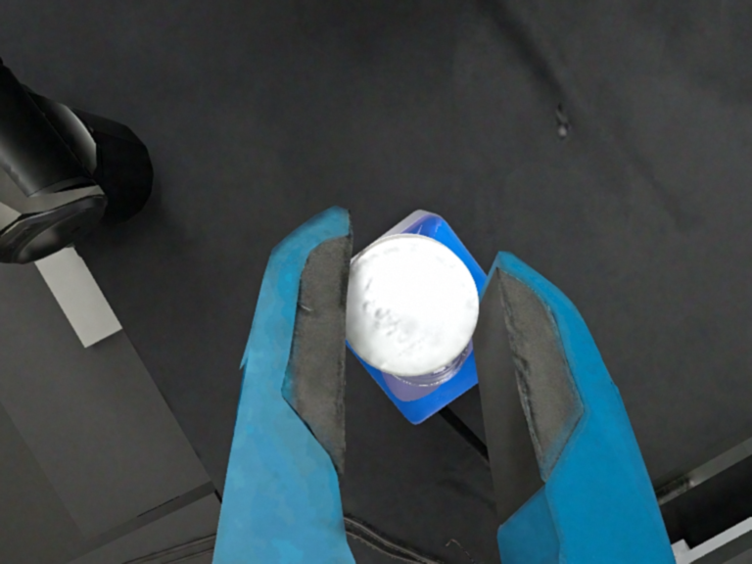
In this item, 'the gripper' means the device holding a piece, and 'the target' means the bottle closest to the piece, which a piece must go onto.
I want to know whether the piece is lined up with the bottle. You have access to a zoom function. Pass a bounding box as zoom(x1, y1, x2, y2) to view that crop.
zoom(260, 90, 560, 390)
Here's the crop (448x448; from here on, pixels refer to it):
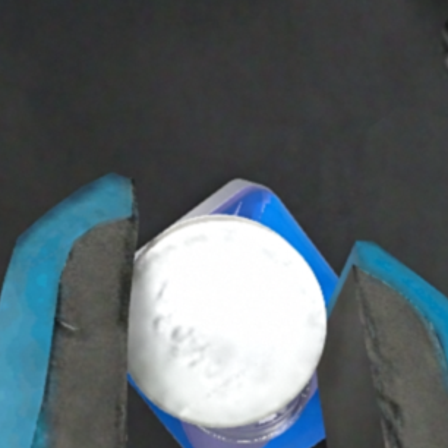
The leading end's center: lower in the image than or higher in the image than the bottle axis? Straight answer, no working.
higher
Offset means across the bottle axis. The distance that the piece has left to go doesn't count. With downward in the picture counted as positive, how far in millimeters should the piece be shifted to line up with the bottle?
+19.9 mm
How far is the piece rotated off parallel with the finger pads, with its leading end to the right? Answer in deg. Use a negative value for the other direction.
+5
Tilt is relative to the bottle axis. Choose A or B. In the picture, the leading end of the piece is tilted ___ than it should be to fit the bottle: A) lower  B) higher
A
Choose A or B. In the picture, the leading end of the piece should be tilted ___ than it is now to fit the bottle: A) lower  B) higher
B
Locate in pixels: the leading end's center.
(217, 310)
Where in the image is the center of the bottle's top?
(241, 379)
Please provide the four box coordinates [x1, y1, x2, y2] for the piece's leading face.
[122, 215, 313, 404]
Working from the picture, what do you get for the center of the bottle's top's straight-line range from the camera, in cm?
20.0 cm
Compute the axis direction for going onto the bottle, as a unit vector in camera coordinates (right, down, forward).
[0.04, -0.14, 0.99]
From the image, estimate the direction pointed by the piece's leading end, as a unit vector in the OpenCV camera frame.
[0.03, -0.10, 0.99]
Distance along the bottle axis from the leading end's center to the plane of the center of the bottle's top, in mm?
Hard to tell when looking along the axis: probably 3 to 24 mm. A side view would help.
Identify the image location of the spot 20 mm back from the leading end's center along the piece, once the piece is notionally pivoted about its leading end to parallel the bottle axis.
(219, 328)
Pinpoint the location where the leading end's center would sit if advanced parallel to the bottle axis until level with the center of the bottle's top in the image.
(216, 296)
